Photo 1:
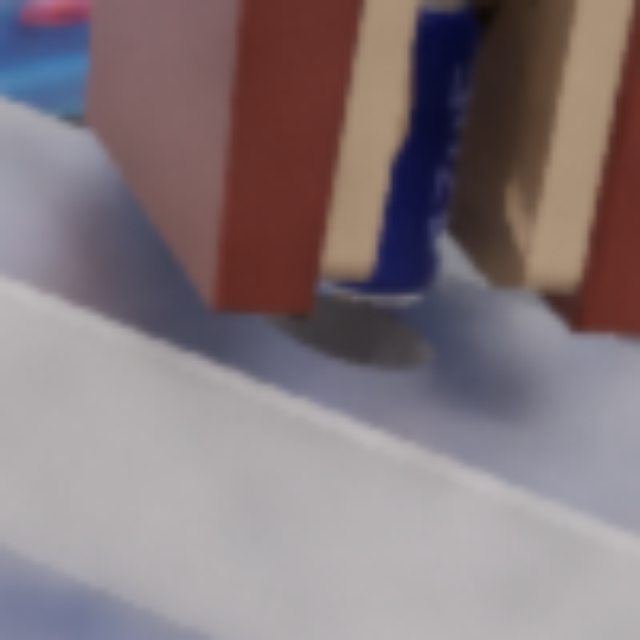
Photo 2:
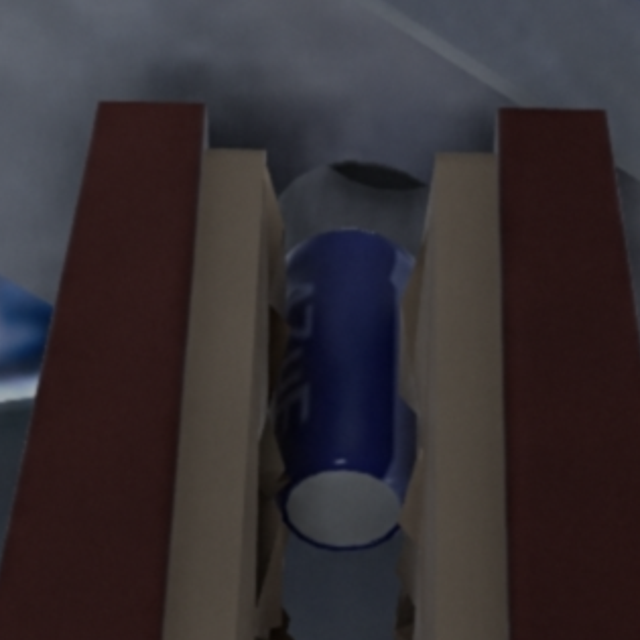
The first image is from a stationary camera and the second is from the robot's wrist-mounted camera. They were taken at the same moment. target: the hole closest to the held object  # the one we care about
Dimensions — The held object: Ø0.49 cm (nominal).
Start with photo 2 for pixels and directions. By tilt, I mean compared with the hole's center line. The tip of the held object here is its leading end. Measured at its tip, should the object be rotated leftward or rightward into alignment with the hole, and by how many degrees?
Rightward, 8°

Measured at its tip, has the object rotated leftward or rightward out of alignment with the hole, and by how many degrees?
Leftward, 8°

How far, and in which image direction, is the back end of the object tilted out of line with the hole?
8° to the right

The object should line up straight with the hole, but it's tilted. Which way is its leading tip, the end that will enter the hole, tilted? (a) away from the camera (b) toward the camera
b

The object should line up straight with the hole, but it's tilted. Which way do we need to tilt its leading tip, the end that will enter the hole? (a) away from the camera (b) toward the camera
a
